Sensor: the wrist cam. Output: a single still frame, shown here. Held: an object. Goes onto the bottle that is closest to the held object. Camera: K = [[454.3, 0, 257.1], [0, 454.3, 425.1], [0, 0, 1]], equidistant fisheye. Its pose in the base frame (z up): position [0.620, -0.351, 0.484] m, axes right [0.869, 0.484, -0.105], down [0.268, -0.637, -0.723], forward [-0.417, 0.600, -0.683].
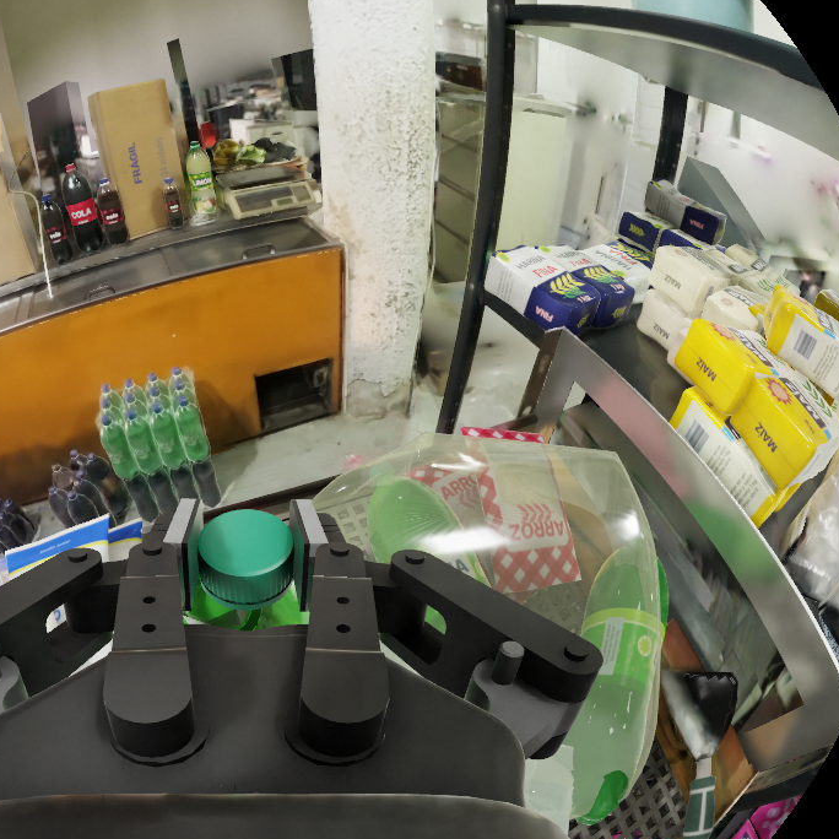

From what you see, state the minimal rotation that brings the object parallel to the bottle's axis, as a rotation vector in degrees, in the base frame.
[14, 2, 0]
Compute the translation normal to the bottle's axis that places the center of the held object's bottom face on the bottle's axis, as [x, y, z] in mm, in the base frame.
[-10.4, -9.1, 0.0]
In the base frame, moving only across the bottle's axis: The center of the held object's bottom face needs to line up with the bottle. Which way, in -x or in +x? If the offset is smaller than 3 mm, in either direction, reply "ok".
-x
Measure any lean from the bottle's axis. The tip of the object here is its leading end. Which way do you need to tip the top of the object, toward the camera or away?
toward
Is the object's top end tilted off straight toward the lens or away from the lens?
Away from the lens, 10 degrees.
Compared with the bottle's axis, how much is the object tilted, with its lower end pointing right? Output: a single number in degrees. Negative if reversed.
-9
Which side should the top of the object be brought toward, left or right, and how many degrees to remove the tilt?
Left, 9°
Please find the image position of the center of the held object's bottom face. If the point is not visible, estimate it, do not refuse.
[246, 573]
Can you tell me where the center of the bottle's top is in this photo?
[210, 589]
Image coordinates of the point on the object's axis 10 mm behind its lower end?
[245, 552]
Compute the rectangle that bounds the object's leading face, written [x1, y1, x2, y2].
[199, 540, 293, 610]
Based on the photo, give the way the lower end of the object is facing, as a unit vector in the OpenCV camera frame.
[0.01, 0.86, 0.51]
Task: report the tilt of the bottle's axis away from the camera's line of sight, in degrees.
28
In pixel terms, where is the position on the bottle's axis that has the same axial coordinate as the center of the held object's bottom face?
[206, 581]
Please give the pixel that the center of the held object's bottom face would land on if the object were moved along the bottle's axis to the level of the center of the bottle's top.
[248, 580]
